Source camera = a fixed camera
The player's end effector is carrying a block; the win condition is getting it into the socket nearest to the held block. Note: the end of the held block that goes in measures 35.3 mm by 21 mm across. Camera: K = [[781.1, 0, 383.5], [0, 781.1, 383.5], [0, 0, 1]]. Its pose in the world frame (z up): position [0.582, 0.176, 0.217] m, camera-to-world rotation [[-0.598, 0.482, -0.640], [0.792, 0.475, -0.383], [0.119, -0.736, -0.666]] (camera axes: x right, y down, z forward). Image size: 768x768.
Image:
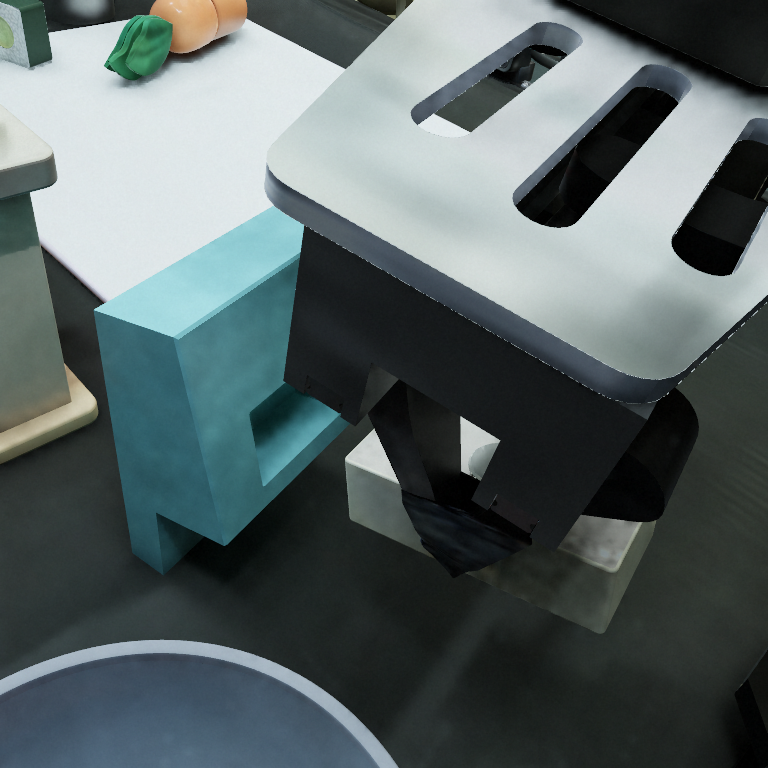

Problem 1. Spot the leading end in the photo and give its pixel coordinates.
[381, 451]
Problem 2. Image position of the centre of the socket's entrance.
[301, 411]
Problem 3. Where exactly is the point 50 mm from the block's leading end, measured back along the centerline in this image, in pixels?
[557, 520]
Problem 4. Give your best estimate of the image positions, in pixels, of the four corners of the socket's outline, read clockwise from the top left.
[248, 413], [337, 338], [345, 409], [263, 487]
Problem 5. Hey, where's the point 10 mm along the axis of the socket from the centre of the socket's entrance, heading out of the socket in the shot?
[329, 421]
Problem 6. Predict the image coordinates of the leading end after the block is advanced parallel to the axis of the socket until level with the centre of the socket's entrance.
[291, 417]
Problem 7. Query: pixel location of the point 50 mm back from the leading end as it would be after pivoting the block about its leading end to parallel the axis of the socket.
[558, 517]
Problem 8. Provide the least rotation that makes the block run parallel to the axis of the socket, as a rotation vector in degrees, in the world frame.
[1, 0, 1]
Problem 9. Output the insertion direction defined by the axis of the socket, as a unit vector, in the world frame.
[0.08, -0.98, -0.20]
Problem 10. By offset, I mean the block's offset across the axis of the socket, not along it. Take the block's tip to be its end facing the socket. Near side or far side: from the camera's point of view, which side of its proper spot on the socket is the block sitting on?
Near side
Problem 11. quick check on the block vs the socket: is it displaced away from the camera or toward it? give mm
toward the camera, 4 mm
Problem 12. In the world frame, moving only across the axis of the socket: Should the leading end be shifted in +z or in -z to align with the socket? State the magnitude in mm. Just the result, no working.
-z, 1 mm
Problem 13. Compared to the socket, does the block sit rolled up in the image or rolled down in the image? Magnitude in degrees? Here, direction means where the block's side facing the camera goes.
Up, 1 degree
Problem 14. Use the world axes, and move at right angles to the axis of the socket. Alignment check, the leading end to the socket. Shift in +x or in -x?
-x
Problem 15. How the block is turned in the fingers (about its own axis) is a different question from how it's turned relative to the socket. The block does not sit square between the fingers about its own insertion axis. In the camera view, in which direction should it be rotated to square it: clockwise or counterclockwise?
Counterclockwise
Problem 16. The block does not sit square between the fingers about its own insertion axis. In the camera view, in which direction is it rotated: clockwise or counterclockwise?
Clockwise
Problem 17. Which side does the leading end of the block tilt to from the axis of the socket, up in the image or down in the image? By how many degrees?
Up, 1 degree
